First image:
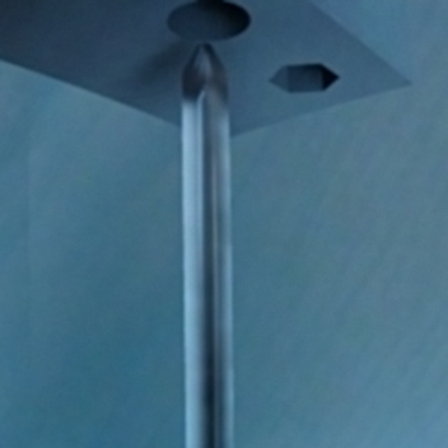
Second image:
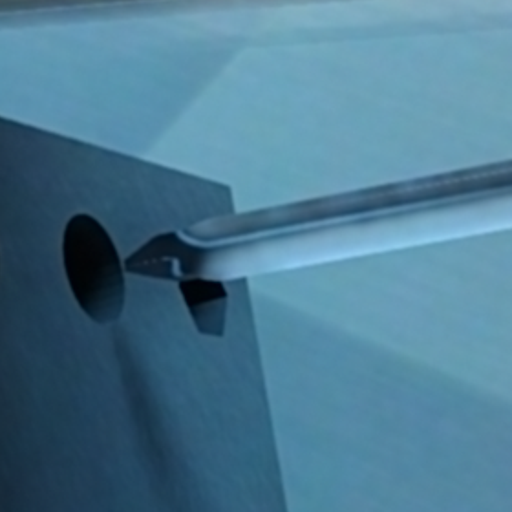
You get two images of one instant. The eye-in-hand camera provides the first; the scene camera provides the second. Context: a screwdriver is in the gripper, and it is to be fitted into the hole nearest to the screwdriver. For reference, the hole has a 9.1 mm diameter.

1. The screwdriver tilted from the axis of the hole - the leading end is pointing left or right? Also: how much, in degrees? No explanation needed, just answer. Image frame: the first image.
right, 0.9°
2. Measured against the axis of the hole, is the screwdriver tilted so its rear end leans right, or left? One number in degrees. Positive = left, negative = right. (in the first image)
0.9
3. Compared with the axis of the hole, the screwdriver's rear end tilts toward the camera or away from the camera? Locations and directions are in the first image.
away
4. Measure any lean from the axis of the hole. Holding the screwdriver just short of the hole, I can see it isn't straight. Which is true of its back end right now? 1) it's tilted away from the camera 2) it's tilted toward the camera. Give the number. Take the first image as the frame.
1
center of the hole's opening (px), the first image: (208, 21)
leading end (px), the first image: (204, 43)
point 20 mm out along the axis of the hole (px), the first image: (214, 179)
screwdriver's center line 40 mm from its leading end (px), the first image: (209, 398)
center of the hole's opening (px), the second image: (94, 269)
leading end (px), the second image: (126, 266)
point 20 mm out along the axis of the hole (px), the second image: (319, 203)
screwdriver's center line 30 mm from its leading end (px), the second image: (493, 196)
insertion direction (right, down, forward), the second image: [-0.86, 0.20, 0.47]
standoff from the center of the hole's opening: 3 mm
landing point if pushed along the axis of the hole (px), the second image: (94, 276)
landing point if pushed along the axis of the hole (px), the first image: (203, 22)
